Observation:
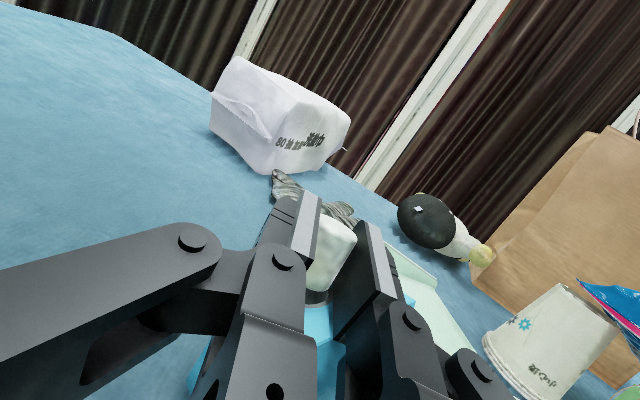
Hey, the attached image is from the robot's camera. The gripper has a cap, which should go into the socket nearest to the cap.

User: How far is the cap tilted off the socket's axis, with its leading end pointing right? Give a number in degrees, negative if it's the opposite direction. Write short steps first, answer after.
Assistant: Leading end at [306, 276]
20 mm back along its center line: [334, 229]
If it were straight, that would be at [317, 224]
The difference has a component of 18.1 px right
At about 2.93 px/mm, that's 18.1 / 2.93 = 6.2 mm
Its tail end leans asin(6.2 / 20) = 18° that way, so its leading end points left
Final answer: -18
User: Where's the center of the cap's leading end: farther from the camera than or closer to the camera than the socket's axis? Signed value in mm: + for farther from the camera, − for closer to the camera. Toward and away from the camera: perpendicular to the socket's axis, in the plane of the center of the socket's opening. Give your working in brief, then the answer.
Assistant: Leading end at [306, 276], socket at [303, 289]
Gap along the axis ≈ 5.5 mm
Pushed straight in, it lands at [303, 290]
Its miss has a component of 0.7 px closer to the camera
Scale that way ≈ 1.46 px/mm
Offset = 0.7 / 1.46 = 0.5 mm
Final answer: -0.5
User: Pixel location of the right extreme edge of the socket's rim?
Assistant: [328, 294]
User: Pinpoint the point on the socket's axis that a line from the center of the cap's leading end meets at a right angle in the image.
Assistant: [306, 275]
